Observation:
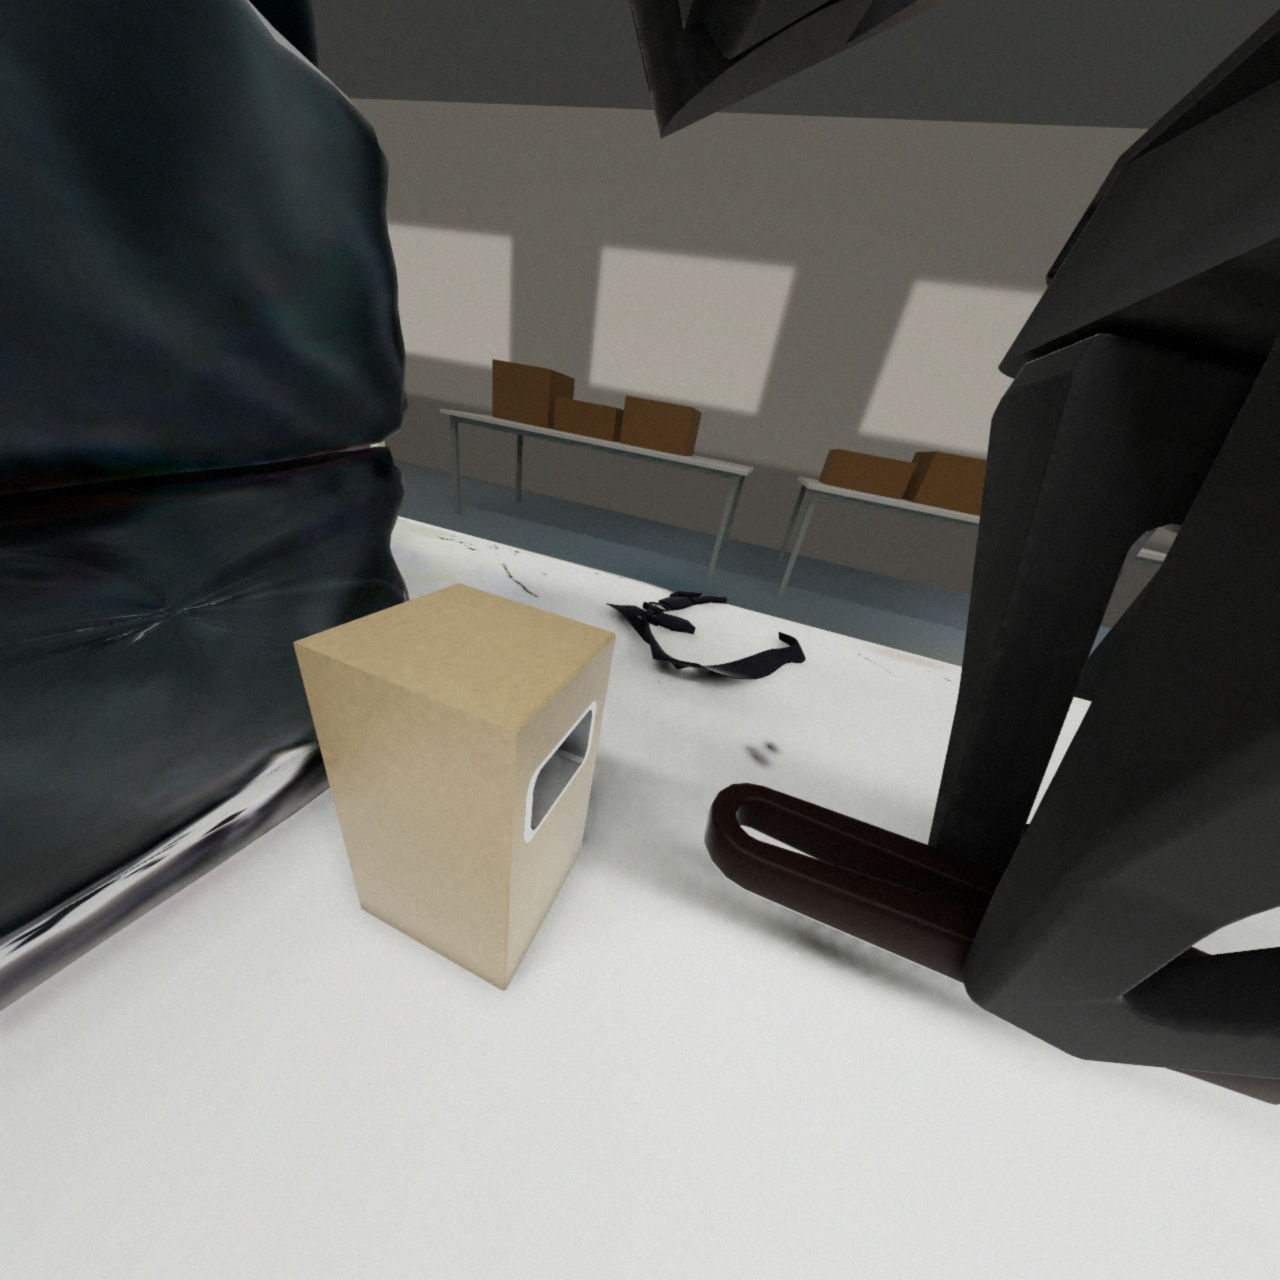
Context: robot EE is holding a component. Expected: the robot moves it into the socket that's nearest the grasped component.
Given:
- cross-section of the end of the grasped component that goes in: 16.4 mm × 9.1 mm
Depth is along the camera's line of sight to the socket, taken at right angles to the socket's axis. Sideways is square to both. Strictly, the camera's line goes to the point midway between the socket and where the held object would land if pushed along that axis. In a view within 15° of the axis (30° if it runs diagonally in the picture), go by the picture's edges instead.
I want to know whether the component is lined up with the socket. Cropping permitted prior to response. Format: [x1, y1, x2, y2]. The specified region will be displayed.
[420, 440, 1100, 1120]
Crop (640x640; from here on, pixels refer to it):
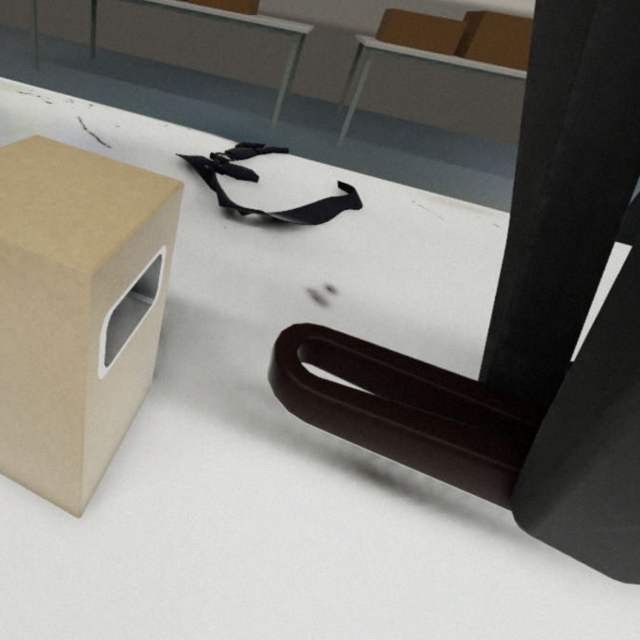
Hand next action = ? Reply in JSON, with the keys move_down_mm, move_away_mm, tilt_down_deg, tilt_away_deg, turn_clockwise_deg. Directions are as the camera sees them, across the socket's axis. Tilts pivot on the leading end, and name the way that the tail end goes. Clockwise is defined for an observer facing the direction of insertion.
{"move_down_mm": 1.5, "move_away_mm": 1.3, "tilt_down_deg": 1, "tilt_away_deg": 0, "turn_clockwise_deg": 0}
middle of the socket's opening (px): (135, 306)
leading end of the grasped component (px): (270, 353)
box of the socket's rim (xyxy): [103, 249, 163, 374]
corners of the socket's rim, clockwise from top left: (163, 249), (156, 298), (103, 374), (107, 317)
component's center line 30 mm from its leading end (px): (445, 422)
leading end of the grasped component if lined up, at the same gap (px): (267, 361)
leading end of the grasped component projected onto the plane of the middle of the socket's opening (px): (137, 298)
